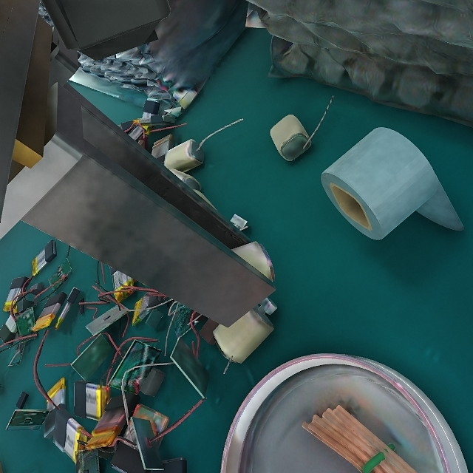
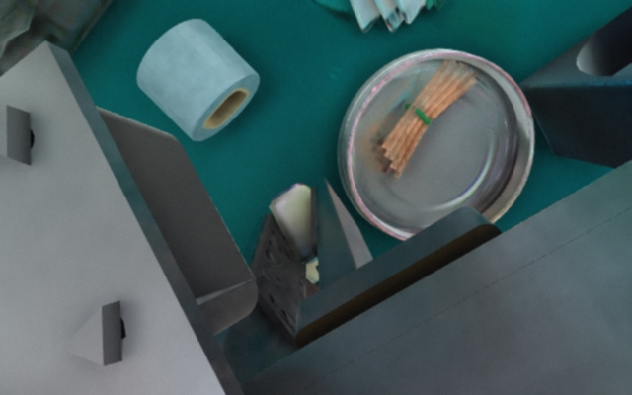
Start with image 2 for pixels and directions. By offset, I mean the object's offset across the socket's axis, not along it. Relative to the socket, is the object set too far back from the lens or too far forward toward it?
Too far back from the lens, 1.8 mm.
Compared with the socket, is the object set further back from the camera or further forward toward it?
Further back
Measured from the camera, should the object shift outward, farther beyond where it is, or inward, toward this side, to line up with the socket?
Inward
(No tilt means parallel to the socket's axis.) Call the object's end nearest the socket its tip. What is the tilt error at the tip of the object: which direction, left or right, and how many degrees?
Right, 14°
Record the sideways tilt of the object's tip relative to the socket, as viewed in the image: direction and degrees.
Right, 14°
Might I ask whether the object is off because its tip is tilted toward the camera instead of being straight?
No
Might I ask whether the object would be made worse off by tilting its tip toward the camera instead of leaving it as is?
No
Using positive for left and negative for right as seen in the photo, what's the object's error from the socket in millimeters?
+5.8 mm
